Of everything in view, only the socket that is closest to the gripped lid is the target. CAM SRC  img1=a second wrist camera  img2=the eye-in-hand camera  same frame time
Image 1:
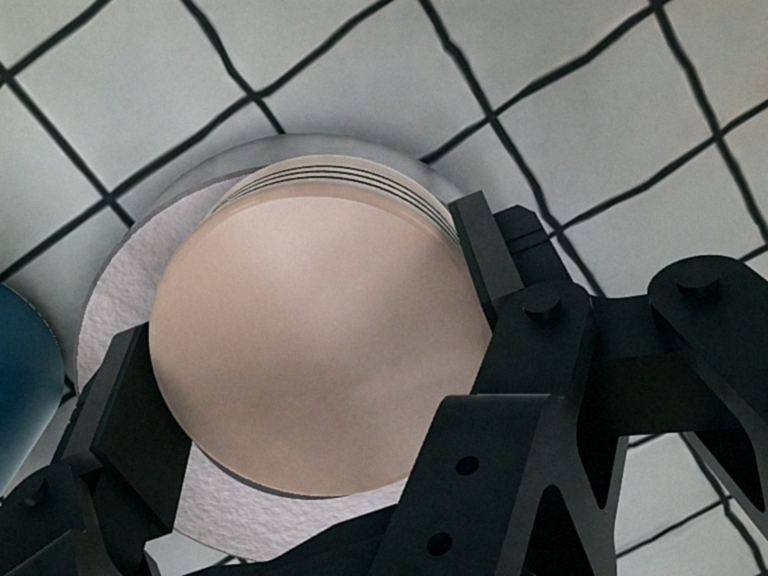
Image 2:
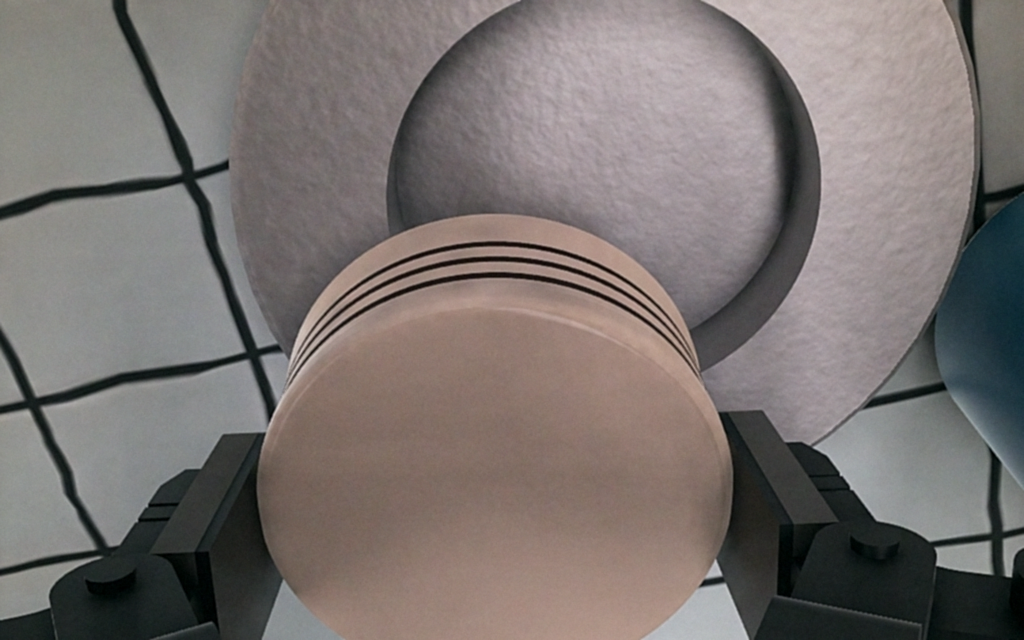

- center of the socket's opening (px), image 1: (311, 391)
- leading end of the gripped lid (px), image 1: (331, 300)
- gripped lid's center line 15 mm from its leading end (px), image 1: (325, 328)
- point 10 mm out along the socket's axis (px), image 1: (309, 414)
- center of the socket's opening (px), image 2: (603, 207)
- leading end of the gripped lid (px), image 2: (494, 403)
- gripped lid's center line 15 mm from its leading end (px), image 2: (495, 461)
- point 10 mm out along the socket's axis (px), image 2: (608, 229)
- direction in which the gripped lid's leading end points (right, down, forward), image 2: [-0.02, -0.47, 0.88]
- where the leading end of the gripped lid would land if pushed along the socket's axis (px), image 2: (495, 363)
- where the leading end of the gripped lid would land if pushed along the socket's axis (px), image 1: (332, 275)
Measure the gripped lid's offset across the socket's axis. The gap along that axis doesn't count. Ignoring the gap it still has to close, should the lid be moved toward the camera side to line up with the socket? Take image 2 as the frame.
Yes
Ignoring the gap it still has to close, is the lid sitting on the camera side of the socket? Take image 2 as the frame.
No
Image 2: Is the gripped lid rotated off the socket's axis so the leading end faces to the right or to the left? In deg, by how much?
1° left
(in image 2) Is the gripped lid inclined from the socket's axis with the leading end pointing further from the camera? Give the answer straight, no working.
no
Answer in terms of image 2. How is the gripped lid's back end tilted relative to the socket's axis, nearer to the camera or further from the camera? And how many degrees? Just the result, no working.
4° further
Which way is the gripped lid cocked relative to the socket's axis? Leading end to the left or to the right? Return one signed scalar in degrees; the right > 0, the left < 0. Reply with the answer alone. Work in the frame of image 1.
3
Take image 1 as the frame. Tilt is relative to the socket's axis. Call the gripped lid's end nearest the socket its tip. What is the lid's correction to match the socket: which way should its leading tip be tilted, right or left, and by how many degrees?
Left, 3 degrees
